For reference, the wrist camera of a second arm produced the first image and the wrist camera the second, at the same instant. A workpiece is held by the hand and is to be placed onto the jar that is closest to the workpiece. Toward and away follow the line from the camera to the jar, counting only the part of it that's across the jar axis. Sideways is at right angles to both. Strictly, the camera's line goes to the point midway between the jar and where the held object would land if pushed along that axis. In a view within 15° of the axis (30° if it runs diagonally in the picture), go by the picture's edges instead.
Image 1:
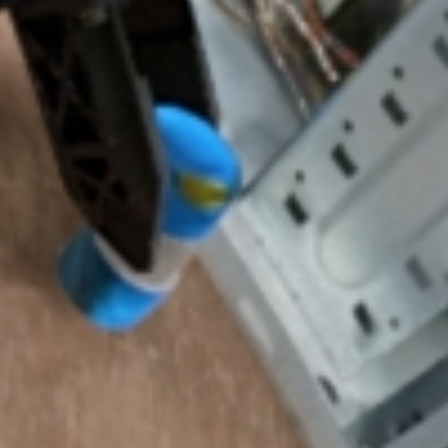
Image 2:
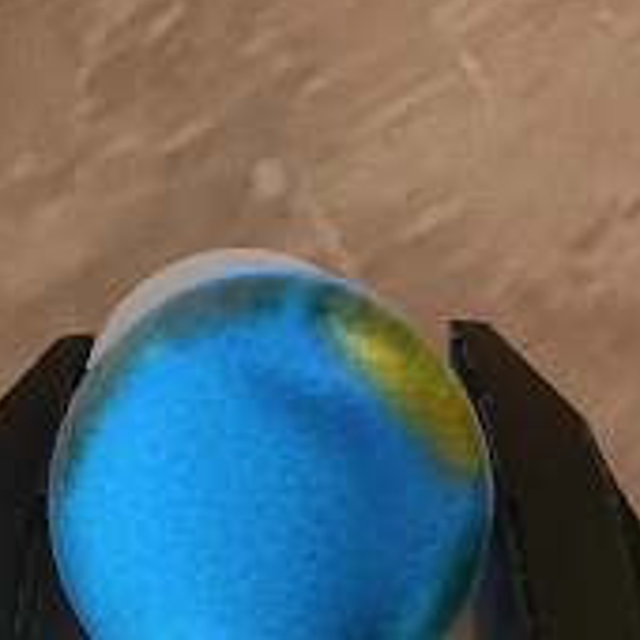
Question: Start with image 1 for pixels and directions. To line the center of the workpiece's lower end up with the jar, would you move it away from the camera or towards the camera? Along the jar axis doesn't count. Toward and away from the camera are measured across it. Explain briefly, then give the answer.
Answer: Leading end at [162, 196], jar at [170, 211]
Gap along the axis ≈ 4.1 mm
Pushed straight on, it lands at [154, 205]
Its miss has a component of 7.4 px towards the camera
Scale that way ≈ 1.92 px/mm
Offset = 7.4 / 1.92 = 3.9 mm
So: Away
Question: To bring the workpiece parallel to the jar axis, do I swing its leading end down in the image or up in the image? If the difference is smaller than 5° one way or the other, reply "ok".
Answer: Up
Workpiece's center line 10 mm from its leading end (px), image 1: [179, 171]
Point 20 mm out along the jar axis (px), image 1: [211, 166]
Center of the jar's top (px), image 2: [230, 410]
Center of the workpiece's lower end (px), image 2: [274, 461]
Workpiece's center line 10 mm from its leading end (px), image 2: [272, 483]
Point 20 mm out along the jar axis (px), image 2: [216, 414]
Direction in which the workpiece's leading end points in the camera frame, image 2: [0.01, 0.07, 1.00]
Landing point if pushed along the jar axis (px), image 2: [275, 459]
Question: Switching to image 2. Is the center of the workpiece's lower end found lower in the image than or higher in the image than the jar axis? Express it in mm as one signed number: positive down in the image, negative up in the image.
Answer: 4.2
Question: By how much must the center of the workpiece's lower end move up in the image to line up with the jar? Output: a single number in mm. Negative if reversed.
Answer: 4.2
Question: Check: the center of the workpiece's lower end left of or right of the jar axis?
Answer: Right
